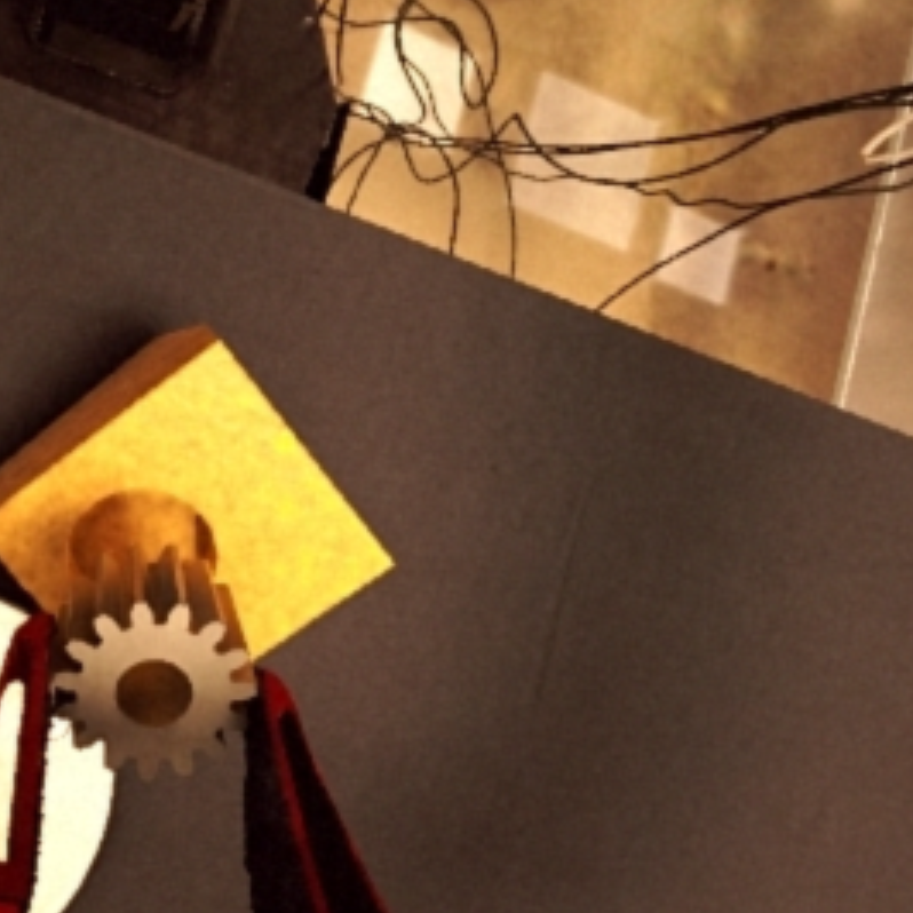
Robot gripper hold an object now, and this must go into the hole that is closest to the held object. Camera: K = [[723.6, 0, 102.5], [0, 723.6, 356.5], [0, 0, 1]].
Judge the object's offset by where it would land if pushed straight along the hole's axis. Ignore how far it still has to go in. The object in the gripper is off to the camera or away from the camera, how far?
To the camera, 2.6 mm.

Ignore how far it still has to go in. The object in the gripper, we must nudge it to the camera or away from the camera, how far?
Away from the camera, 2.6 mm.
